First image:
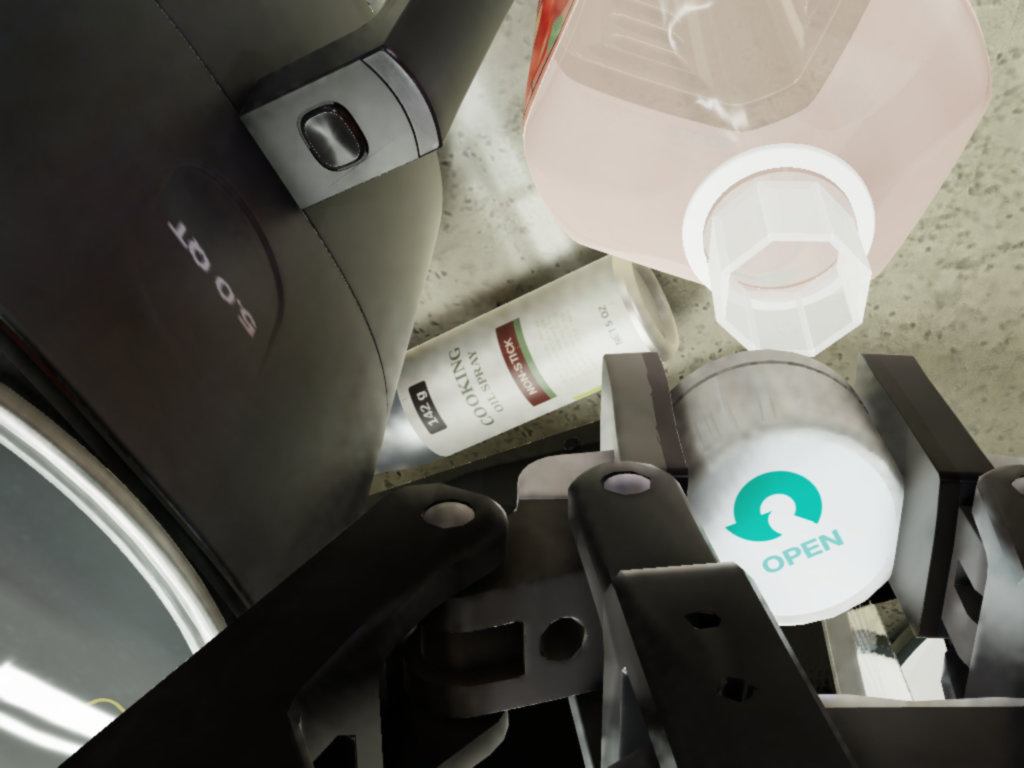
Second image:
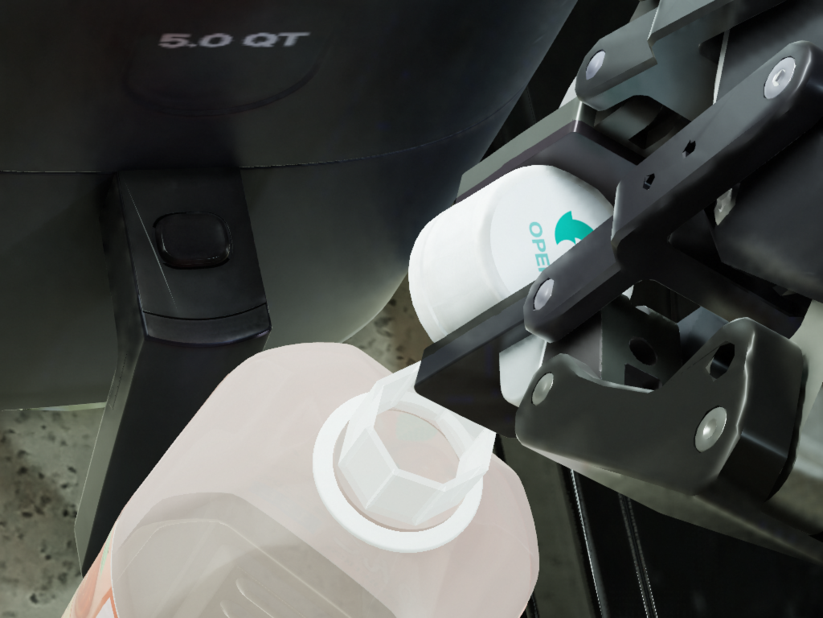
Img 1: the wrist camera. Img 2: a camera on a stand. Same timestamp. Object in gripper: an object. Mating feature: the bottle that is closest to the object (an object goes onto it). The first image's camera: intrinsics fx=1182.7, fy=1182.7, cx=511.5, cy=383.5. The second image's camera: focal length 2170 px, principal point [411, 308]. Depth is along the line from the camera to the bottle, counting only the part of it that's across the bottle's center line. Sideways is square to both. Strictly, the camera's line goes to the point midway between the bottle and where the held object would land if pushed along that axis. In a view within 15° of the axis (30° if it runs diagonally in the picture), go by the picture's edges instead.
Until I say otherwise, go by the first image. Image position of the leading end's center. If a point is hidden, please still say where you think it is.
[757, 452]

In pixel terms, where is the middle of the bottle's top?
[792, 297]

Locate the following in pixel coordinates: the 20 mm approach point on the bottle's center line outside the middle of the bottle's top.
[811, 372]

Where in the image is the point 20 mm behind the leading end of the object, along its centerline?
[782, 528]

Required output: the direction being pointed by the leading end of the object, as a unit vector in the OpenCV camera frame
[0.03, -0.42, 0.91]

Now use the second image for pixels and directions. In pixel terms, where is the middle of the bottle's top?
[432, 425]

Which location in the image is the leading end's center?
[488, 292]

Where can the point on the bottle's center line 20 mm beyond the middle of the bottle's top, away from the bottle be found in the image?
[469, 379]

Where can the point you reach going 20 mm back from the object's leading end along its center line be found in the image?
[554, 249]

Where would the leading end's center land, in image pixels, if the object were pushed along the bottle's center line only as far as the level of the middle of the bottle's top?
[424, 375]

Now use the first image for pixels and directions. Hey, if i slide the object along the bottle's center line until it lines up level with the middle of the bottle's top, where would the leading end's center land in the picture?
[733, 315]

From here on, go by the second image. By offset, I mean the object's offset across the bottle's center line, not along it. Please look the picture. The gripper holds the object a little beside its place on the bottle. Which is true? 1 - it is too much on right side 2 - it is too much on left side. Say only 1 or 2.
2

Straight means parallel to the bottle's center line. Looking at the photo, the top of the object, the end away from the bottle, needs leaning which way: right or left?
left

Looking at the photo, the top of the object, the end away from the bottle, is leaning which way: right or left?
right

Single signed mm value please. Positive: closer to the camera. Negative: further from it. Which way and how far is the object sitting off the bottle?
-7

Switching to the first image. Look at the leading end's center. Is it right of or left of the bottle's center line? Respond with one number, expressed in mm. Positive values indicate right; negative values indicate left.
-10
